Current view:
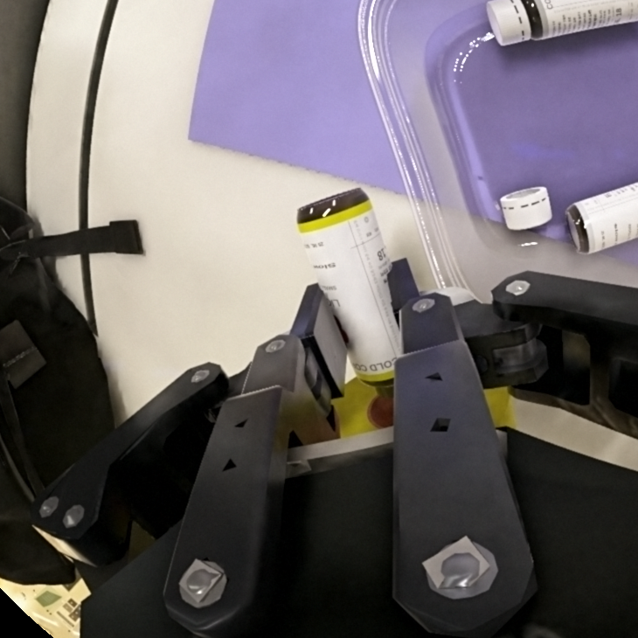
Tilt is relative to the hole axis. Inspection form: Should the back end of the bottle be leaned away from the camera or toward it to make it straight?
The back end should be leaned 2° away from the camera.
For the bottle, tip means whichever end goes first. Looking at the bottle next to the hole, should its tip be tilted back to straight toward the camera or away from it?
Its tip should be tilted back toward the camera.
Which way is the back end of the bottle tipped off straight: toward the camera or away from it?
The back end is tipped toward the camera.
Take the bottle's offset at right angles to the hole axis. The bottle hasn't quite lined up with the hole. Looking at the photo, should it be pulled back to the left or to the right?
It should be pulled back to the right.
